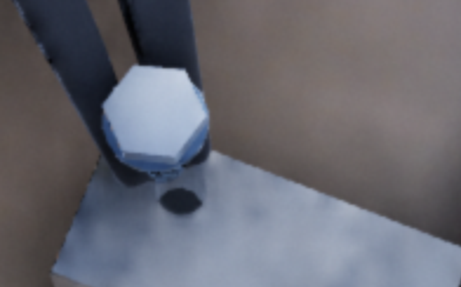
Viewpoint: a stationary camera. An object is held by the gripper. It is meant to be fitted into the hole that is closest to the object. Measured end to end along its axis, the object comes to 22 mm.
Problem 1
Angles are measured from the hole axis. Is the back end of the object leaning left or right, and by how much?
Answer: Left, 3°
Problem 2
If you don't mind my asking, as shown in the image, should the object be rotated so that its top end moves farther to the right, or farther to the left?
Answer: Its top end should move 3° farther to the right.
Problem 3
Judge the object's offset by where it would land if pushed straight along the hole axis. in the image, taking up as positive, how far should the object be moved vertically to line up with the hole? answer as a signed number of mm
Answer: -1.0 mm
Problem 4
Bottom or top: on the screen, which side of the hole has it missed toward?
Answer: top
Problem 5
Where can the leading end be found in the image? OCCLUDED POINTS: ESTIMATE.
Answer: (161, 161)
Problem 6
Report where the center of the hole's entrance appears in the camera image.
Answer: (181, 189)
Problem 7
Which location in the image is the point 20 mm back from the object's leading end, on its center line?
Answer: (154, 114)
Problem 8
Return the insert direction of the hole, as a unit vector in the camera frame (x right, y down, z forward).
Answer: [0.01, 0.32, 0.95]
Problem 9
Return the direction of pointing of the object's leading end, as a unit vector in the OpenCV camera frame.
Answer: [0.05, 0.33, 0.94]
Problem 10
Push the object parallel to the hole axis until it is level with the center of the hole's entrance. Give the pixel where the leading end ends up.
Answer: (161, 182)
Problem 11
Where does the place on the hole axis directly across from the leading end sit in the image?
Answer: (182, 168)
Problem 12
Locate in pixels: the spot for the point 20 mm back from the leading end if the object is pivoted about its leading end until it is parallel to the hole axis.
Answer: (162, 116)
